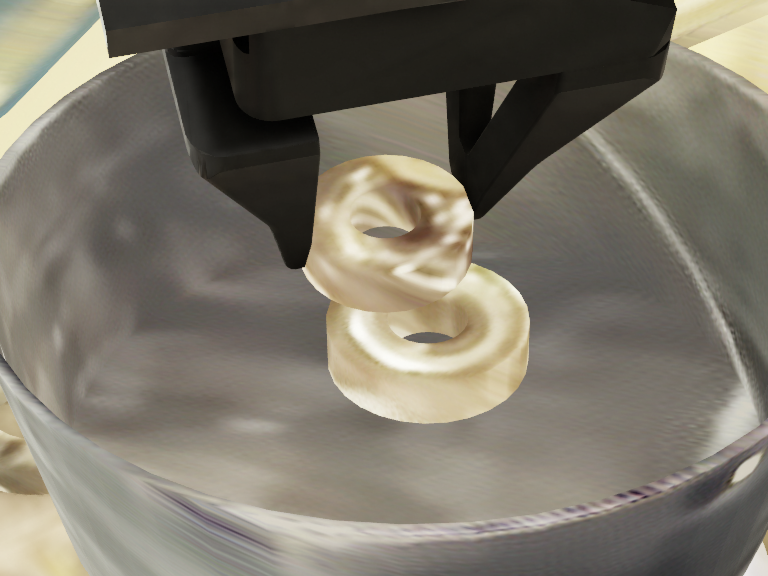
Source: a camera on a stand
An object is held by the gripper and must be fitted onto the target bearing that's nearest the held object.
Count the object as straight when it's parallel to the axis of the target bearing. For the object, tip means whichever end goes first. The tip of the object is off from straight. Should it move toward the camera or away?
toward
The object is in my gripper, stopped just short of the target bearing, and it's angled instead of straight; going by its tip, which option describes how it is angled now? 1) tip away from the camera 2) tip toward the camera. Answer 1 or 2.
1
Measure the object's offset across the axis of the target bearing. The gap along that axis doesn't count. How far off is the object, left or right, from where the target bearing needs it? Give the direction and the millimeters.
8.1 mm left
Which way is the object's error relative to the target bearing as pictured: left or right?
Left
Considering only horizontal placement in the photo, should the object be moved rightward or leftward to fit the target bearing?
It should be moved rightward.
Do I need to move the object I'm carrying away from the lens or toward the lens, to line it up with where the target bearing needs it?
I need to move it toward the lens.
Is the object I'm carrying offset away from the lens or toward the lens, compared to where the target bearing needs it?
It's offset away from the lens.
